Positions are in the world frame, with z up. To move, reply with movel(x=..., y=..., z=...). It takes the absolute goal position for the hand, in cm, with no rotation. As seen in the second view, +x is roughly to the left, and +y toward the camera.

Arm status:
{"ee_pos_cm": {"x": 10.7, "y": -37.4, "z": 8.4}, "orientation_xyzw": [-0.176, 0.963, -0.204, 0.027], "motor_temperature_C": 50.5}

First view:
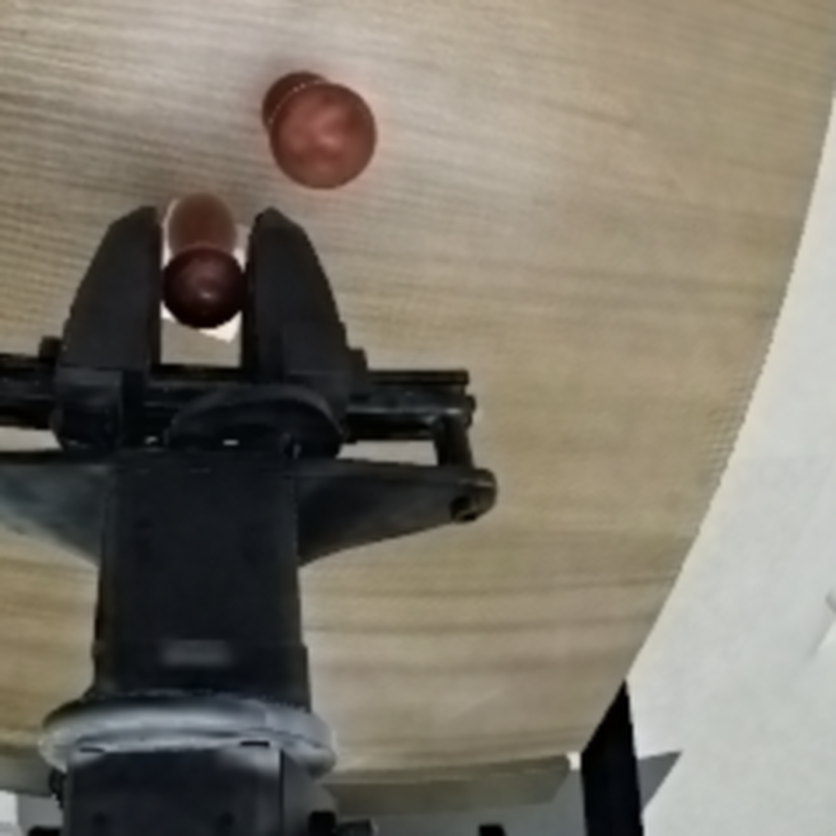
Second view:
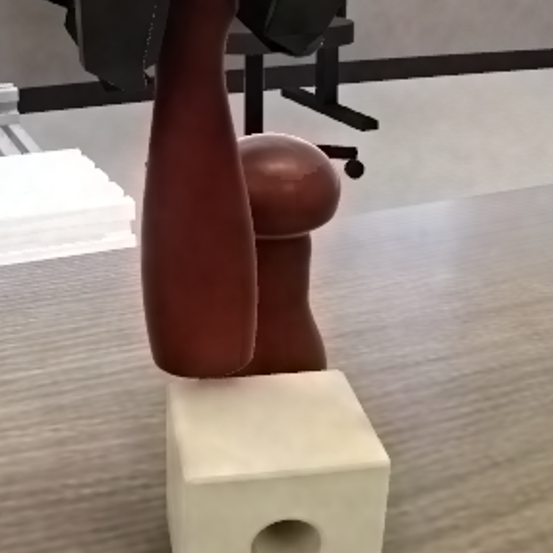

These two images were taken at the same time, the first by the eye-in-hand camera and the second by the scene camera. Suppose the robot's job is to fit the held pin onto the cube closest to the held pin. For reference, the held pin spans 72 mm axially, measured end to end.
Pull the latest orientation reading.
[-0.176, 0.963, -0.204, 0.027]
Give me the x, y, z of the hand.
{"x": 10.7, "y": -37.4, "z": 8.4}
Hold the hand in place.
movel(x=10.7, y=-37.4, z=8.4)
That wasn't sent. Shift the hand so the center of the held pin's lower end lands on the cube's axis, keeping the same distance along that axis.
movel(x=9.9, y=-35.6, z=8.4)
